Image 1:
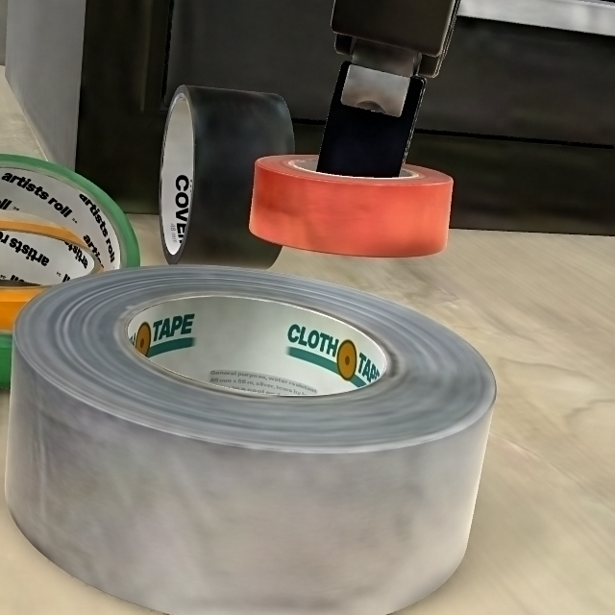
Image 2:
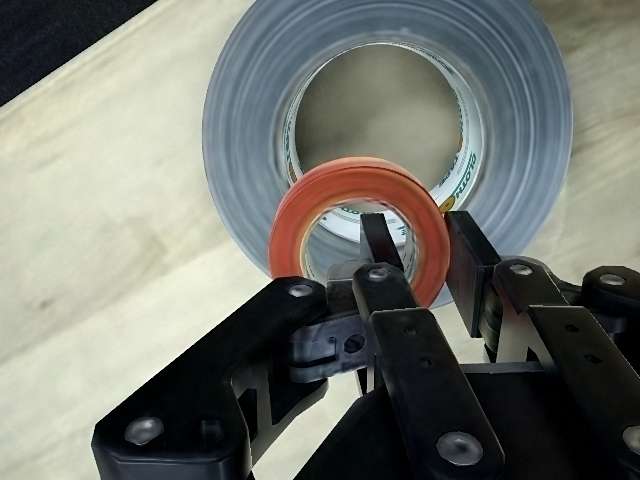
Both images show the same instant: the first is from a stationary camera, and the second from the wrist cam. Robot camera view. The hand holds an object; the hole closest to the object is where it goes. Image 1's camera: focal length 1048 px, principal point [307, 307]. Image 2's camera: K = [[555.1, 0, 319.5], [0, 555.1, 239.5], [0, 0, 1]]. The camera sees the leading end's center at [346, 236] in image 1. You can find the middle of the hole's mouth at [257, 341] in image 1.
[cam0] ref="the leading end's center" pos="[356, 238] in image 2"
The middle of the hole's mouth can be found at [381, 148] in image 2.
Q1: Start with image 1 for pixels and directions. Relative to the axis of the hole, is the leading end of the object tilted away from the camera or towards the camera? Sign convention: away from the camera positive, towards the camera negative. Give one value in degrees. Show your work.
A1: Leading end at [346, 236]
10 mm back along its center line: [350, 200]
If it were straight, that would be at [352, 201]
The difference has a component of 0.7 px away from the camera
At about 0.84 px/mm, that's 0.7 / 0.84 = 0.8 mm
Its tail end leans asin(0.8 / 10) = 5° that way, so its leading end points towards the camera
So: -5
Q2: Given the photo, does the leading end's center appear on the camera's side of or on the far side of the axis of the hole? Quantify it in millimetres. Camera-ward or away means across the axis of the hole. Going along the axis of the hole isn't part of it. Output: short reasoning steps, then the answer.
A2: Leading end at [346, 236], hole at [257, 341]
Gap along the axis ≈ 38.6 mm
Pushed straight in, it lands at [326, 367]
Its miss has a component of 15.6 px towards the camera
Scale that way ≈ 1.28 px/mm
Offset = 15.6 / 1.28 = 12.2 mm
So: 12.2 mm to the camera's side
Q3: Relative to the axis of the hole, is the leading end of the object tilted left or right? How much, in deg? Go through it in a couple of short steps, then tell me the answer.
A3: Leading end at [346, 236]
10 mm back along its center line: [350, 200]
If it were straight, that would be at [352, 201]
The difference has a component of 2.0 px left
At about 3.72 px/mm, that's 2.0 / 3.72 = 0.5 mm
Its tail end leans asin(0.5 / 10) = 3° that way, so its leading end points right
So: 3 degrees right
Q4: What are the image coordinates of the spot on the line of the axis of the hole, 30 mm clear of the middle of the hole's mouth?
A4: [270, 244]
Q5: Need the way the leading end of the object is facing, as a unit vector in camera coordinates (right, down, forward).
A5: [-0.09, 0.97, 0.25]
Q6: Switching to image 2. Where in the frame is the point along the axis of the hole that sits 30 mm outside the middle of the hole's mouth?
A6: [385, 166]
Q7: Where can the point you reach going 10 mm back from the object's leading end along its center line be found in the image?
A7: [358, 247]
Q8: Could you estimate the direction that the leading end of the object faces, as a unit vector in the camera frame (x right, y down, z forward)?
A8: [-0.01, -0.28, 0.96]
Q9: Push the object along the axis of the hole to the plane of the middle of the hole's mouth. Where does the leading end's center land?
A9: [356, 205]
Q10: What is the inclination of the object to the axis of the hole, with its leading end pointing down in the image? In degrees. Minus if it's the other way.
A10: 4
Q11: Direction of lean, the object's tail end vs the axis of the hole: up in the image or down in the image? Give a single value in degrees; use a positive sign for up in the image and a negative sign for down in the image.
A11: 4
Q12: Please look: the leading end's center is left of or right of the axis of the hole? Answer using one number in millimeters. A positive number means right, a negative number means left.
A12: -9.1
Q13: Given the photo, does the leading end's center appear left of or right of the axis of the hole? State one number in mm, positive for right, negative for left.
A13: -9.1
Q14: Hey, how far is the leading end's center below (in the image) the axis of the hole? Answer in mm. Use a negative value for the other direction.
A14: 22.2
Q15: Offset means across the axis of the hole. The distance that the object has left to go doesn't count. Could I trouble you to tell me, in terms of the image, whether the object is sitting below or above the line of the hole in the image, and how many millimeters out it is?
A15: Below, 22.2 mm
